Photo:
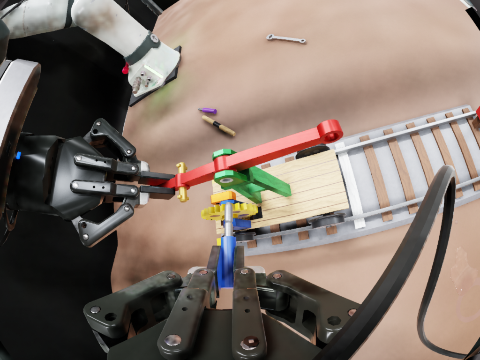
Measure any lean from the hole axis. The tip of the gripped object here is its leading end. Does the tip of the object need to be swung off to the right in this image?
No.

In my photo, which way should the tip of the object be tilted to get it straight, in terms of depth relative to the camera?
Toward the camera

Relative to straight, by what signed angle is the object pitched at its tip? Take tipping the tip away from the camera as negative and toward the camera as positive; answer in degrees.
-13°
